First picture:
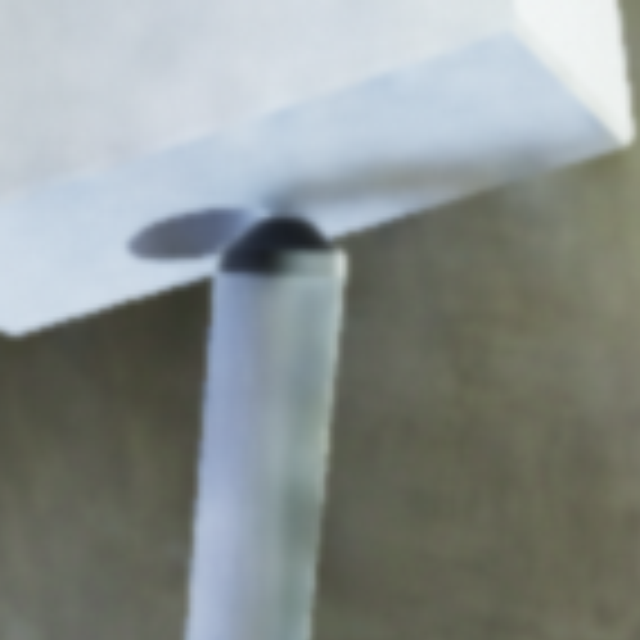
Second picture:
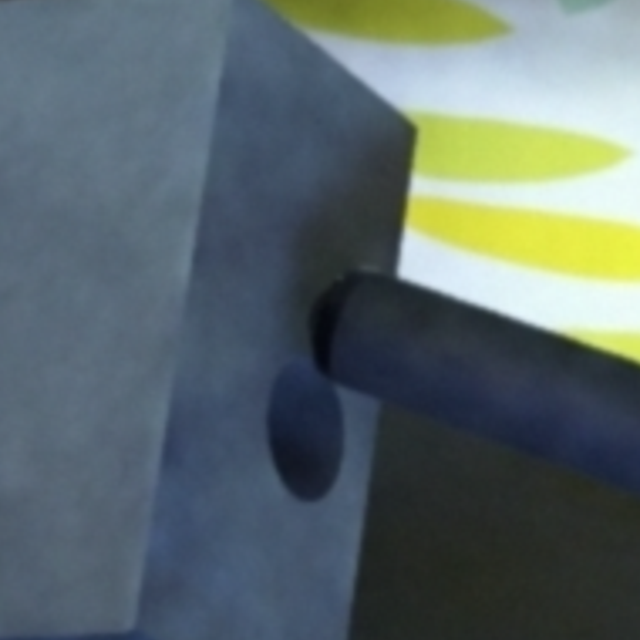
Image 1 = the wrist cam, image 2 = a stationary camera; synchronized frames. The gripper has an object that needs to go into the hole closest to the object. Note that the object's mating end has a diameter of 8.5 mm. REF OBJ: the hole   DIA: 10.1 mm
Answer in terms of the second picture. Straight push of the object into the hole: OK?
Not yet. Tilt the object's rear end 22.2° toward the top of the picture and 4.9° nearer to the camera, pivoting on its leading end. Shift the object 8.0 mm toward the bottom of the picture. Then push it straight in.
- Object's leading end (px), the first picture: [284, 213]
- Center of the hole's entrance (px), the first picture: [199, 235]
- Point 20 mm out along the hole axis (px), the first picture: [235, 523]
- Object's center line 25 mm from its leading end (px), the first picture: [251, 593]
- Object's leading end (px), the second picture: [315, 312]
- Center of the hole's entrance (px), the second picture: [306, 429]
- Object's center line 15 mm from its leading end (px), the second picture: [505, 380]
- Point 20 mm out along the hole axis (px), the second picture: [560, 411]
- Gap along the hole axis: 1.4 mm
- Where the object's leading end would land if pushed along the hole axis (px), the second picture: [298, 314]
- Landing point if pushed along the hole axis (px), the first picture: [281, 192]
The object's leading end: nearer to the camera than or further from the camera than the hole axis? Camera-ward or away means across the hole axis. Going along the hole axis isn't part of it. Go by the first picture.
Nearer
